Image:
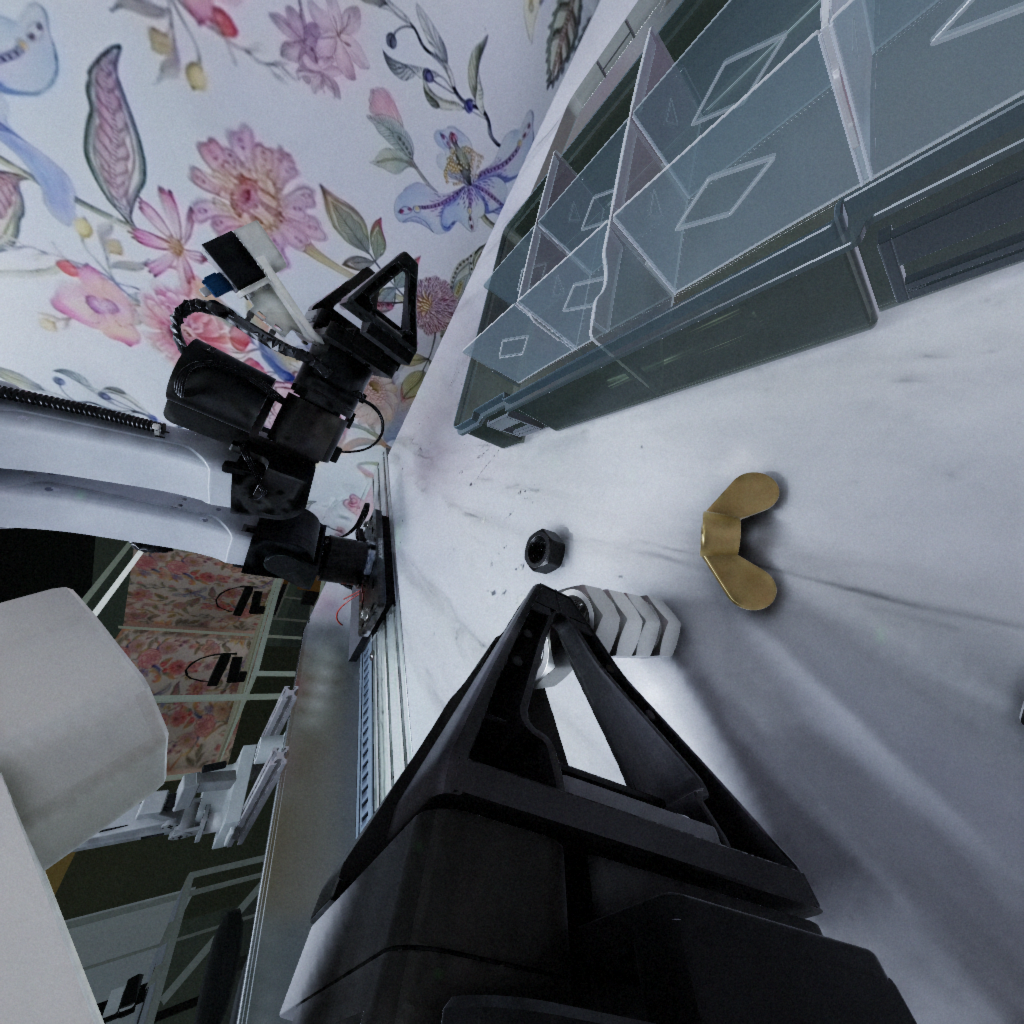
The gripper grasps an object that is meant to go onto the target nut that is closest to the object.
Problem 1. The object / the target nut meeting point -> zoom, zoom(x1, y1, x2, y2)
zoom(440, 490, 650, 700)
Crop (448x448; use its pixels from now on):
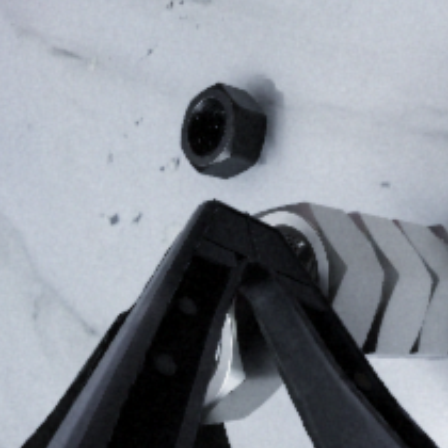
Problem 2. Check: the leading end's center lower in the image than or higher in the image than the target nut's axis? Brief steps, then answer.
Leading end at (240, 329), target nut at (276, 276)
Gap along the axis ≈ 1.9 mm
Pushed straight on, it lands at (248, 330)
Its miss has a component of 57.0 px toward the bottom of the picture
Scale that way ≈ 6.26 px/mm
Offset = 57.0 / 6.26 = 9.1 mm
So: Lower
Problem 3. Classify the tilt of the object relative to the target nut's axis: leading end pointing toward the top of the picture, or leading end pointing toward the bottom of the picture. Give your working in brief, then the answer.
Leading end at (240, 329)
10 mm back along its center line: (195, 332)
If it were straight, that would be at (195, 326)
The difference has a component of 6.3 px toward the bottom of the picture
At about 6.65 px/mm, that's 6.3 / 6.65 = 0.9 mm
Its rear end leans asin(0.9 / 10) = 5° that way, so its leading end points toward the top of the picture
So: Up
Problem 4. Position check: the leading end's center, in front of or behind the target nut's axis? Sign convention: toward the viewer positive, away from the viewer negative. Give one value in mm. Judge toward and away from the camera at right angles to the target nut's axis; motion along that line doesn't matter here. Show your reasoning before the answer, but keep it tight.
Leading end at (240, 329), target nut at (276, 276)
Gap along the axis ≈ 1.9 mm
Pushed straight on, it lands at (248, 330)
Its miss has a component of 24.8 px away from the viewer
Scale that way ≈ 4.27 px/mm
Offset = 24.8 / 4.27 = 5.8 mm
So: -5.8
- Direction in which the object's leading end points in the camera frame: [0.80, 0.18, 0.57]
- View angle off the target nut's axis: 44°
